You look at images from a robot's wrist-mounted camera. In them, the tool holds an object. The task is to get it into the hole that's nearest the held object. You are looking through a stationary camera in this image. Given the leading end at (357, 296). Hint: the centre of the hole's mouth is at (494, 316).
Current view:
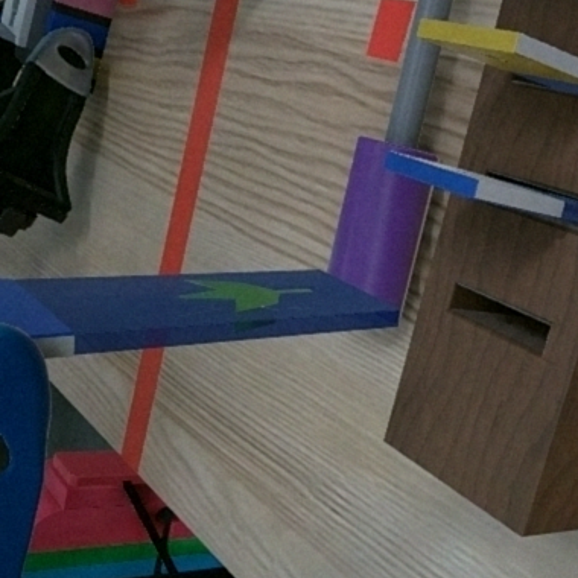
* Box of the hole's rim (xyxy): [445, 280, 550, 355]
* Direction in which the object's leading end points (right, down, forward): [0.73, -0.08, 0.68]
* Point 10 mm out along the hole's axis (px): (458, 311)
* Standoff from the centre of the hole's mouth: 3.0 cm
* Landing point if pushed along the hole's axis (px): (478, 310)
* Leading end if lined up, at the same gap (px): (373, 302)
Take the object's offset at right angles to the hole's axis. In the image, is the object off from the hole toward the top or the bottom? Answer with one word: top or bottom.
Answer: top
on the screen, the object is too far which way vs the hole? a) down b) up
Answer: b
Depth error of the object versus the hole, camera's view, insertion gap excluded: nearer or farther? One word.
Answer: farther
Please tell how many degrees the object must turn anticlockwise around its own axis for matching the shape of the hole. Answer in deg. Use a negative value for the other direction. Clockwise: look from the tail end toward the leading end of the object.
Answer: 0
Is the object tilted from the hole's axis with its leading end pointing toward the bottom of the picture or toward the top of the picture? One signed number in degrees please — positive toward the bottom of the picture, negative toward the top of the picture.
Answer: -8
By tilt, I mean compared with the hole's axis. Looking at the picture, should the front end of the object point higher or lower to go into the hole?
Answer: lower
